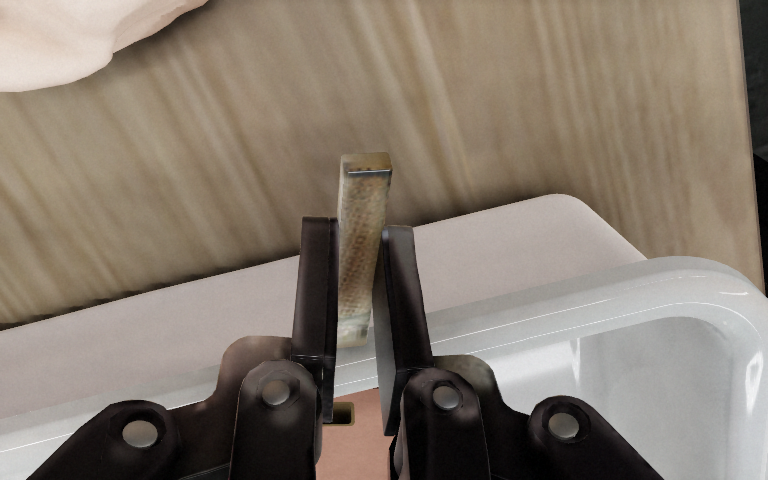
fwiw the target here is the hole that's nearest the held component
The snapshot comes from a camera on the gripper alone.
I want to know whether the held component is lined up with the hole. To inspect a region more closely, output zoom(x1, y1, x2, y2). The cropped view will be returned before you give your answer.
zoom(200, 190, 490, 480)
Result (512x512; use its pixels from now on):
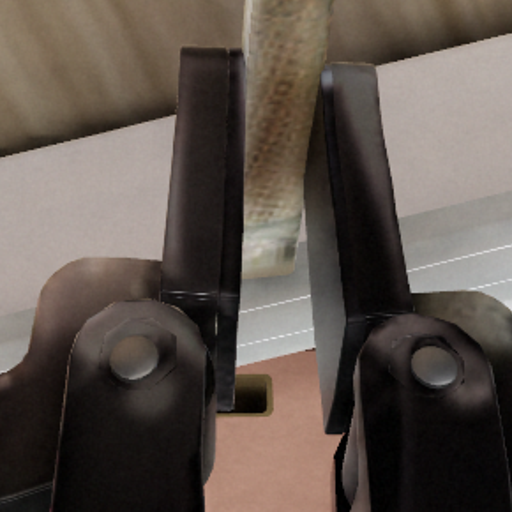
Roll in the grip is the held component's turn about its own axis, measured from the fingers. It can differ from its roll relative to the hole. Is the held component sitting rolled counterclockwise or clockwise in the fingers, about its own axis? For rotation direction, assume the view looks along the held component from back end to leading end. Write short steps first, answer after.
Across its leading end, its midline runs from (228, 267) to (292, 260)
Square in the fingers, that would run from (227, 263) to (292, 264)
So it's rolled about 9° counterclockwise
Answer: Counterclockwise
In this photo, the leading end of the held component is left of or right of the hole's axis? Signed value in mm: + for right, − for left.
1.5
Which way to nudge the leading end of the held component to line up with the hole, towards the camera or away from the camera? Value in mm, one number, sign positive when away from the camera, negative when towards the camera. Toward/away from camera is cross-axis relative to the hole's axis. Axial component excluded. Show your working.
Leading end at (260, 263), hole at (236, 395)
Gap along the axis ≈ 61.2 mm
Pushed straight in, it lands at (239, 442)
Its miss has a component of 46.3 px towards the camera
Scale that way ≈ 5.17 px/mm
Offset = 46.3 / 5.17 = 9.0 mm
Answer: 9.0
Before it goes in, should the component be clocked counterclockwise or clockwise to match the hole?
clockwise
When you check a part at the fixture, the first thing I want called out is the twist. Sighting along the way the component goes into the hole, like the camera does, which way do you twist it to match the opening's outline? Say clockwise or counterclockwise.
clockwise
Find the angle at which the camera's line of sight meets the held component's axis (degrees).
33
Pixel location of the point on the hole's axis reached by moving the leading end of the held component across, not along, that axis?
(255, 210)
